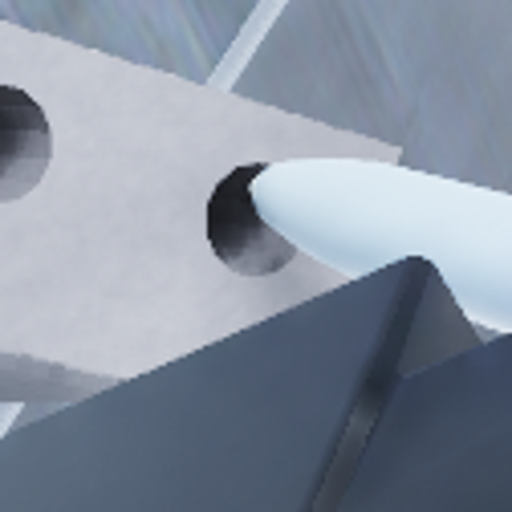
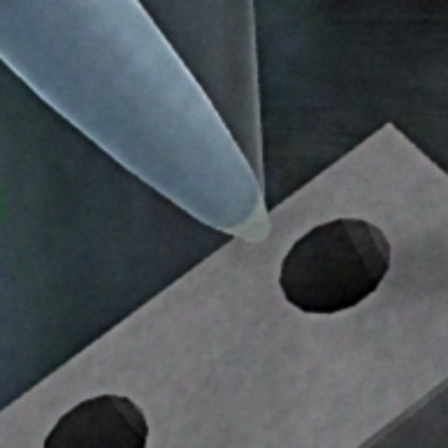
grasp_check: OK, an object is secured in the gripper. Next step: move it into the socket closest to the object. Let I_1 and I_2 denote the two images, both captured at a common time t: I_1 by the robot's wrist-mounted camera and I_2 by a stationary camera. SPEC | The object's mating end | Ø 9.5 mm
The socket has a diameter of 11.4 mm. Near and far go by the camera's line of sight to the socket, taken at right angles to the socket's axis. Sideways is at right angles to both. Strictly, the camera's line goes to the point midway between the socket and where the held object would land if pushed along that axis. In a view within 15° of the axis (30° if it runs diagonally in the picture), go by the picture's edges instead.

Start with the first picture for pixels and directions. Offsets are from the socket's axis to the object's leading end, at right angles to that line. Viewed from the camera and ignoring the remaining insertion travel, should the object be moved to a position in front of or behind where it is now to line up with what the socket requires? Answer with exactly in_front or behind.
behind
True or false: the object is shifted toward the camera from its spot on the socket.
True
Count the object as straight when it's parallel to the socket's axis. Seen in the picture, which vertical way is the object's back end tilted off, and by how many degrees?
Down, 4°
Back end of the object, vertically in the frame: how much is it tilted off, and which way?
4°, down
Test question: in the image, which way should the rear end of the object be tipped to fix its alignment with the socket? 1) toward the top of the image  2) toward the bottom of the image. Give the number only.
1
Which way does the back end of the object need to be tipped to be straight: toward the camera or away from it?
The back end needs to be tipped away from the camera.
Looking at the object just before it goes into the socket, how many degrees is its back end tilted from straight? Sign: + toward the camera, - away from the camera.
+8°
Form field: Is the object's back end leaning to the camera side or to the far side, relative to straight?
The back end leans 8° to the camera side.
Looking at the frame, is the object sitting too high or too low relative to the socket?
Too high
